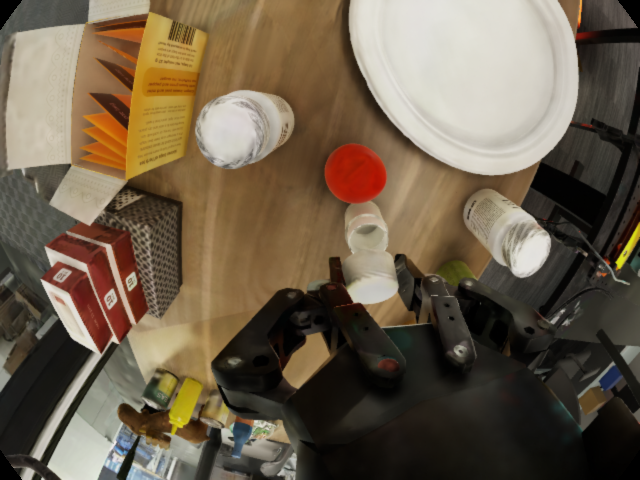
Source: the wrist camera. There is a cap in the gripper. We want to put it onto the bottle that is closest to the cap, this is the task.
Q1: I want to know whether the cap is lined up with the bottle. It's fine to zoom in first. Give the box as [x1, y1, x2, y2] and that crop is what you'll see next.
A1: [310, 180, 430, 300]
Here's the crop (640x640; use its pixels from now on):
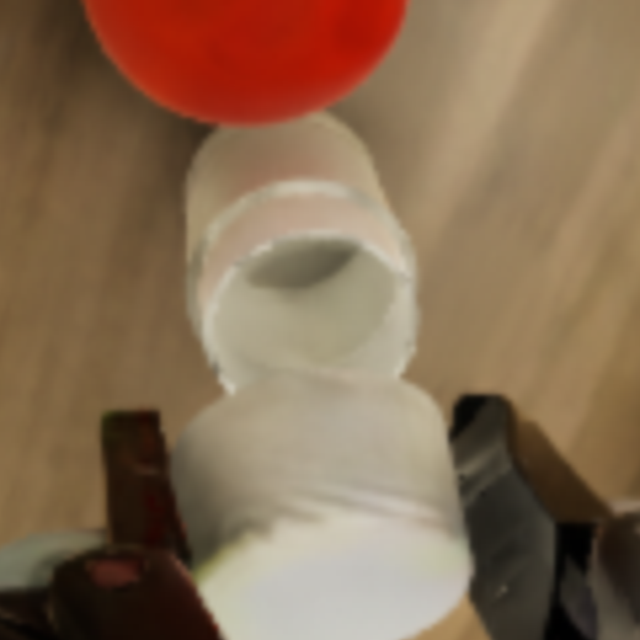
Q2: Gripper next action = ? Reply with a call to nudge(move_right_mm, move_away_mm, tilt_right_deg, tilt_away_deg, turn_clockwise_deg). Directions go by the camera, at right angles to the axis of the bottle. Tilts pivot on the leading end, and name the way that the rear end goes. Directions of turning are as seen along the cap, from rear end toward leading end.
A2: nudge(3.2, -0.1, 0, -22, 0)
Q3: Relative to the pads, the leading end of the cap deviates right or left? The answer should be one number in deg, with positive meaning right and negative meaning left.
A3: -1
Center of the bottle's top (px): (311, 330)
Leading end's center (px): (308, 453)
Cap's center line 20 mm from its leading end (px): (332, 603)
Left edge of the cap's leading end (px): (170, 478)
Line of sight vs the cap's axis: 56°
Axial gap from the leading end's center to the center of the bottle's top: 29 mm
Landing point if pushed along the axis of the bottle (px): (288, 335)
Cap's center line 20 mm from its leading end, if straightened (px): (324, 558)
